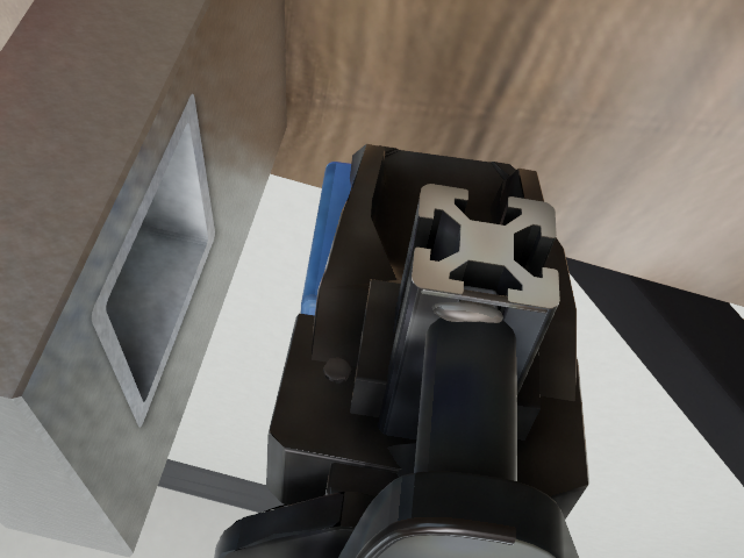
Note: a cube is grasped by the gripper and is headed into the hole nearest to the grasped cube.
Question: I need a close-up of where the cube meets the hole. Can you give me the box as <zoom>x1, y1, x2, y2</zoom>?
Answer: <zoom>0, 40, 460, 500</zoom>
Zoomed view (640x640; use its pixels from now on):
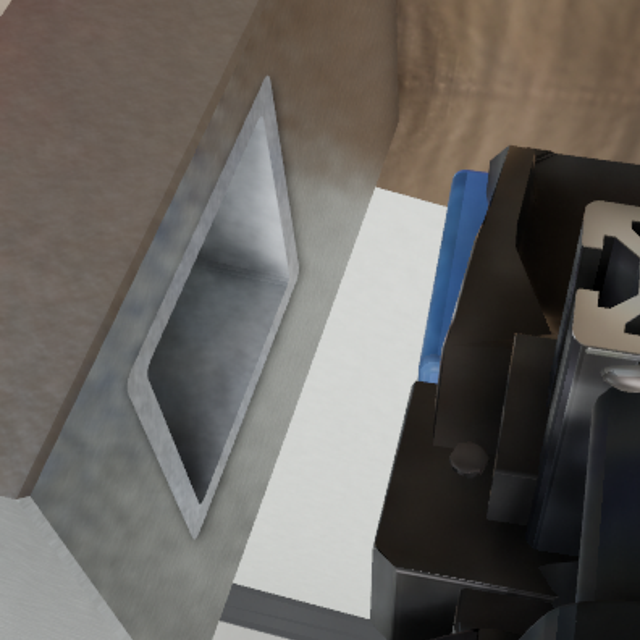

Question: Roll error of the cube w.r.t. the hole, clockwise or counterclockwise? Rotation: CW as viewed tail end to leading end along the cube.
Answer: Clockwise

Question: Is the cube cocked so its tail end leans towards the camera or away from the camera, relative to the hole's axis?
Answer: Away

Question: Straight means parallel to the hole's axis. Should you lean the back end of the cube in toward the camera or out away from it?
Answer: toward

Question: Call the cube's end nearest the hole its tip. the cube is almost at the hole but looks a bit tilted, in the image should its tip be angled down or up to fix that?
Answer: its tip should be angled up.

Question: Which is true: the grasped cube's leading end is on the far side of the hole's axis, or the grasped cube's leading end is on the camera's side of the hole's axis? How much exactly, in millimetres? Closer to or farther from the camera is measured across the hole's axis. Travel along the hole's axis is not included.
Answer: 0.2 mm to the camera's side

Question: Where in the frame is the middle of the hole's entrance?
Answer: (230, 317)

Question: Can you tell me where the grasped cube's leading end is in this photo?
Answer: (427, 359)

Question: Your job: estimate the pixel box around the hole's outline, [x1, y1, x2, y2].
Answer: [145, 111, 290, 507]

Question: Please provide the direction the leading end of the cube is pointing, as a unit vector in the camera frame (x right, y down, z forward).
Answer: [-0.99, -0.13, -0.04]

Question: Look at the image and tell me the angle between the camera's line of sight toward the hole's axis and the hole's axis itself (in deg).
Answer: 73

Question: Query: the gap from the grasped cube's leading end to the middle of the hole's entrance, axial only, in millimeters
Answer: 21.5

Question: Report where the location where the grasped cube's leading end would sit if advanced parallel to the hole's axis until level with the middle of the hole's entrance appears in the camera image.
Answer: (230, 315)

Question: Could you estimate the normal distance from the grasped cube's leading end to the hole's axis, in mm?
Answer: 0.3
